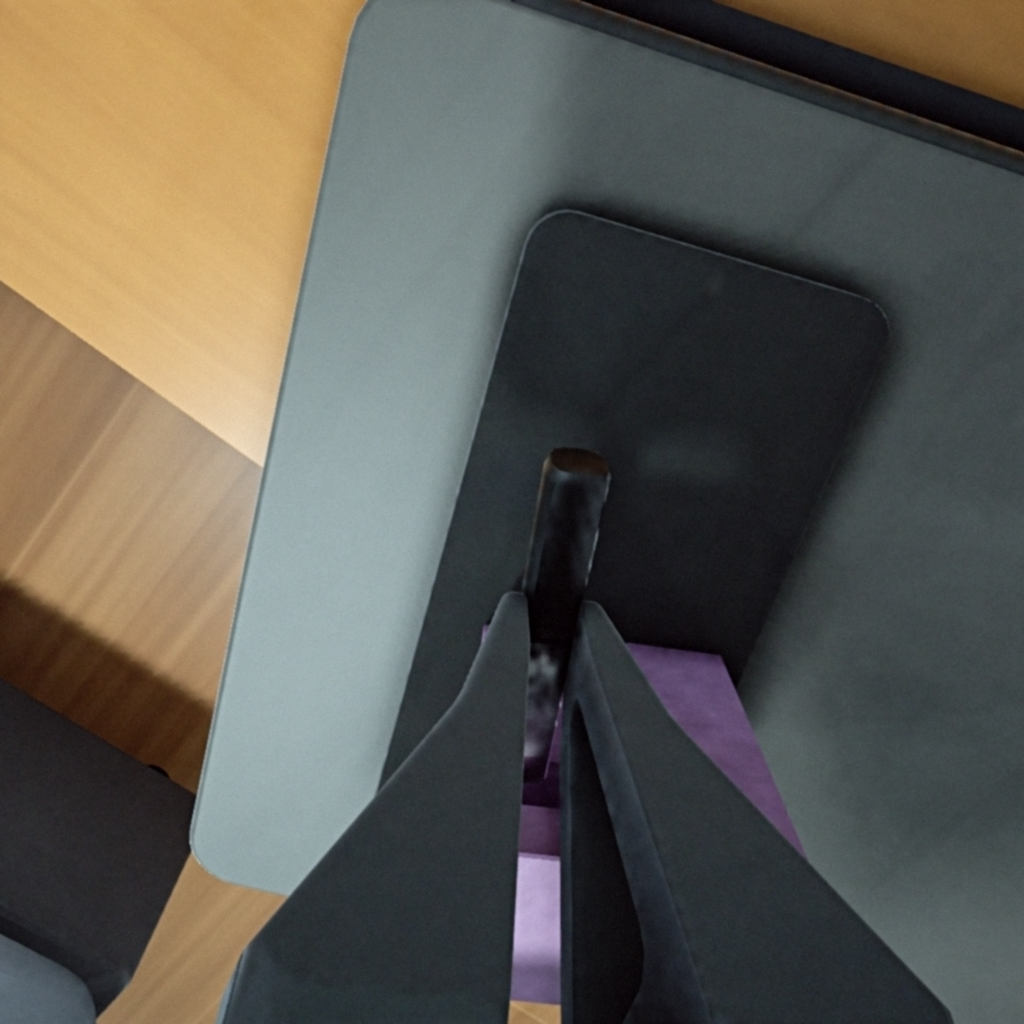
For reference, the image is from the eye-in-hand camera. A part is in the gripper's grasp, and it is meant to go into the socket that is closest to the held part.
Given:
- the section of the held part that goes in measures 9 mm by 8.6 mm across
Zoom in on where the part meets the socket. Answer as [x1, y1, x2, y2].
[400, 610, 660, 870]
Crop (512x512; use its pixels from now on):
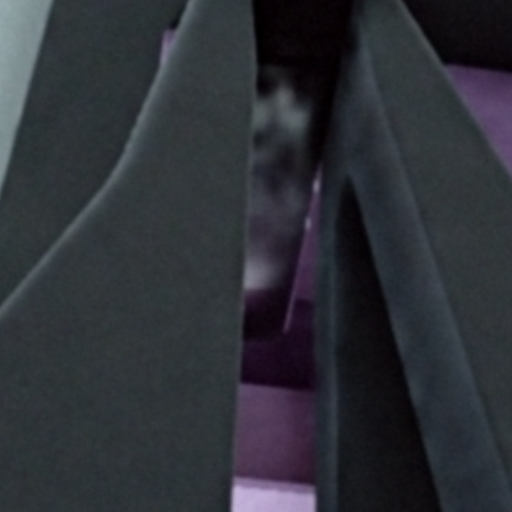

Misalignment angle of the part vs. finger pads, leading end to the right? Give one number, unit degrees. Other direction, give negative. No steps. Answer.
0

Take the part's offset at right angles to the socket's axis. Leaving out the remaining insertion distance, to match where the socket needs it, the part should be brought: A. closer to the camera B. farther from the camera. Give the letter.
A

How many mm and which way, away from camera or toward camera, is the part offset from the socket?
2 mm away from the camera.

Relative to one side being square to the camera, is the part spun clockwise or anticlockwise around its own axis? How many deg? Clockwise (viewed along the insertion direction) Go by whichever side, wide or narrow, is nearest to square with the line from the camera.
anticlockwise, 14 degrees

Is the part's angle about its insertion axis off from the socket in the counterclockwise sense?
Yes.

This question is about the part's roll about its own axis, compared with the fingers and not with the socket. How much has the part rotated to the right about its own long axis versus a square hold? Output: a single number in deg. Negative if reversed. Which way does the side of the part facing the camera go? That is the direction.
6

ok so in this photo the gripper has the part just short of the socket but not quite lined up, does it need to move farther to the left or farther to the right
farther to the right

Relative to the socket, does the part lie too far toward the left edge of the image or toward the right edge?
It lies too far toward the left edge.

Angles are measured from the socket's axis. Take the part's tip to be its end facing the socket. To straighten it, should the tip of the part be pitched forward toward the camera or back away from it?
The tip should be pitched forward toward the camera.

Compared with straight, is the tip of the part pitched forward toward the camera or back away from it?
The tip is pitched back away from the camera.
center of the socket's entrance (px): (271, 339)
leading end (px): (235, 308)
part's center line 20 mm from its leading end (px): (268, 139)
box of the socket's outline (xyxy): [205, 291, 338, 390]
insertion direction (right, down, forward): [-0.14, 0.92, 0.38]
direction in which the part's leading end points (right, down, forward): [-0.13, 0.85, 0.51]
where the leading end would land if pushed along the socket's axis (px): (233, 319)
